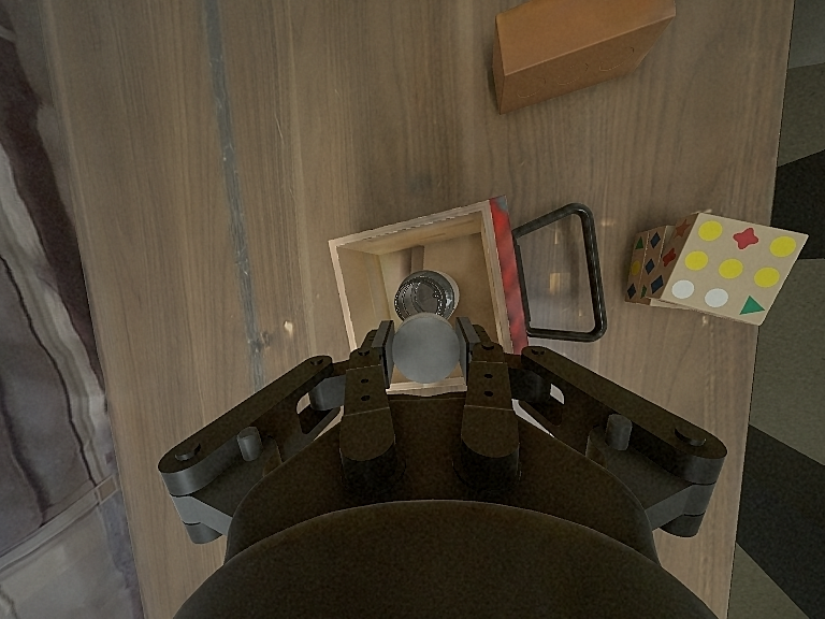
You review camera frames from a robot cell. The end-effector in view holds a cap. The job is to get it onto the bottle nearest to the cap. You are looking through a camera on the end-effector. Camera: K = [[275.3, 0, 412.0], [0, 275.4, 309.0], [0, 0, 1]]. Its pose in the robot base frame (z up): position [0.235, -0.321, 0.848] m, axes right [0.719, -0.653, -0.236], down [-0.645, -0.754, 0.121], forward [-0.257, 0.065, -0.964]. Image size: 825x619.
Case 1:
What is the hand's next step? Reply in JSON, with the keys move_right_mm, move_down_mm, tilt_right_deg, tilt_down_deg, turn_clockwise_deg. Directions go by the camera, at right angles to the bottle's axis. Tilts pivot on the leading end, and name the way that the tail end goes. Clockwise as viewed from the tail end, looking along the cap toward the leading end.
{"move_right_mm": -11.2, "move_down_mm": -20.3, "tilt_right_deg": -11, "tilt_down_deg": 0, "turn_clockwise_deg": 0}

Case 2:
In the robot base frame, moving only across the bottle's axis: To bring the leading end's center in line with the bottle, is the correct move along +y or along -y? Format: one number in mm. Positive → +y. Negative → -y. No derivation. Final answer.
22.5

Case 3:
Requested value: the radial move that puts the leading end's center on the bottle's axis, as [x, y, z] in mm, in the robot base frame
[5.4, 22.5, 0.0]

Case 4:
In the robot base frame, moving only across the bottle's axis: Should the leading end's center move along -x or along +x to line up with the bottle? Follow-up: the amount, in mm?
+x, 5.4 mm

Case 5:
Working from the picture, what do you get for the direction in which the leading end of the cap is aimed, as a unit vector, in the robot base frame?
[-0.15, 0.13, -0.98]
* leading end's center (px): (425, 342)
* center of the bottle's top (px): (416, 303)
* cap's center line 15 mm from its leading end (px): (425, 349)
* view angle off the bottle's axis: 14°
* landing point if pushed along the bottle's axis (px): (432, 333)
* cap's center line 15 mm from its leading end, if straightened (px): (420, 349)
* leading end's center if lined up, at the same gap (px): (407, 307)
